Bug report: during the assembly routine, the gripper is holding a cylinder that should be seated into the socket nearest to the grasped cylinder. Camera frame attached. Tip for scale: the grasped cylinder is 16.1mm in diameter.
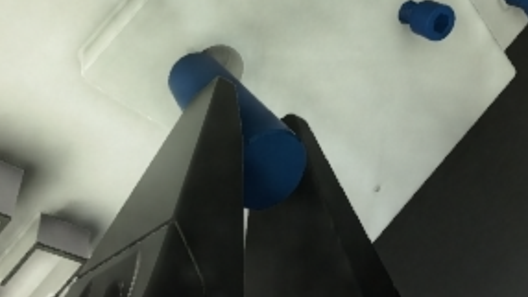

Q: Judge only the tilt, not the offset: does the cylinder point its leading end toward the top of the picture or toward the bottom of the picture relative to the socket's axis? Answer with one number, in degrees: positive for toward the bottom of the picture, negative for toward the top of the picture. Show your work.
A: Leading end at (195, 77)
30 mm back along its center line: (231, 123)
If it were straight, that would be at (226, 133)
The difference has a component of 8.0 px toward the top of the picture
At about 3.84 px/mm, that's 8.0 / 3.84 = 2.1 mm
Its tail end leans asin(2.1 / 30) = 4° that way, so its leading end points toward the bottom of the picture
=> 4
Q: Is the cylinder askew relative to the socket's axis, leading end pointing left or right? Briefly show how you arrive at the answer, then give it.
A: Leading end at (195, 77)
30 mm back along its center line: (231, 123)
If it were straight, that would be at (226, 133)
The difference has a component of 6.0 px right
At about 4.37 px/mm, that's 6.0 / 4.37 = 1.4 mm
Its tail end leans asin(1.4 / 30) = 3° that way, so its leading end points left
=> left
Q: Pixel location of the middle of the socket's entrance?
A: (217, 71)
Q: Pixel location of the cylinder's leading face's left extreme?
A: (167, 83)
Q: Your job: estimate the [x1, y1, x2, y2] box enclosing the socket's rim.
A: [190, 45, 243, 95]
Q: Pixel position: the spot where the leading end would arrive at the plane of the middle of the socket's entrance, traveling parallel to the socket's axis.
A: (193, 74)
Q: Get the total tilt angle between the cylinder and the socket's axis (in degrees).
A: 5
